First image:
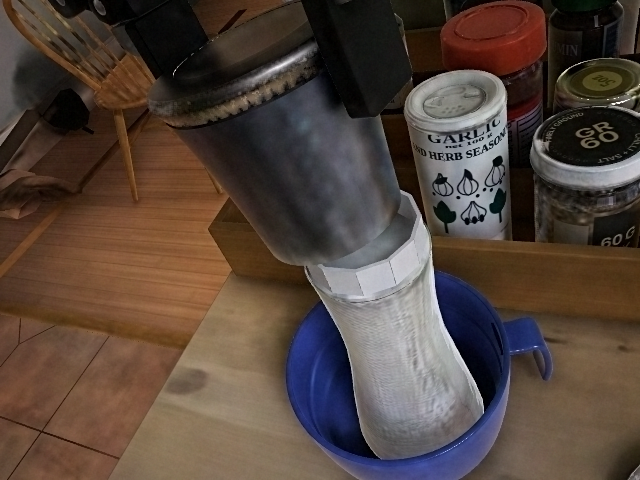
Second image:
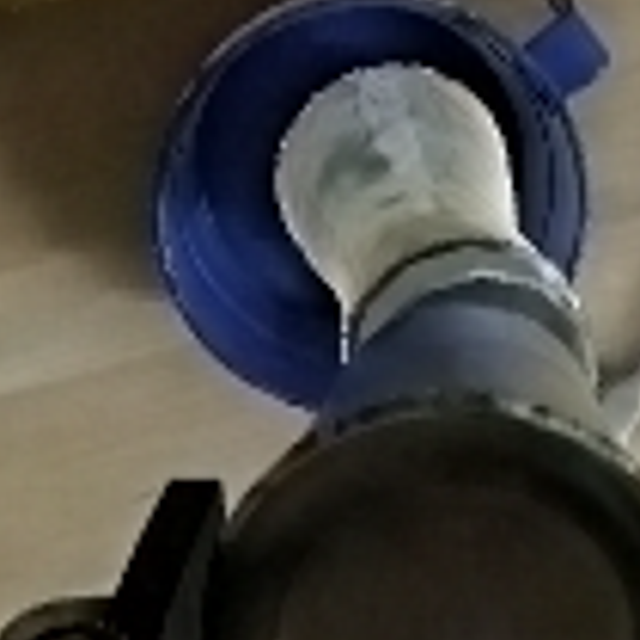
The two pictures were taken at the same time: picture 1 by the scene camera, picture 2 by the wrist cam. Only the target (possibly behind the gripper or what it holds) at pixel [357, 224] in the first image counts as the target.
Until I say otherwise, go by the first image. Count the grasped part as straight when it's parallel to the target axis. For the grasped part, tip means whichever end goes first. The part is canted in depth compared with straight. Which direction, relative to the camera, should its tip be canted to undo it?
Away from the camera

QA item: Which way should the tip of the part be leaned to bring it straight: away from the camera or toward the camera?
The tip should be leaned 9° away from the camera.

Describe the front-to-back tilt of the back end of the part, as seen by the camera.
Leaning away from the camera

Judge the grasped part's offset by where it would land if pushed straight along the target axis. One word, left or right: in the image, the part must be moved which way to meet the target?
right

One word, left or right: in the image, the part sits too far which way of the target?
left

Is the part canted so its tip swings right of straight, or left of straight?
Right

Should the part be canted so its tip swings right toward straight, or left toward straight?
Left
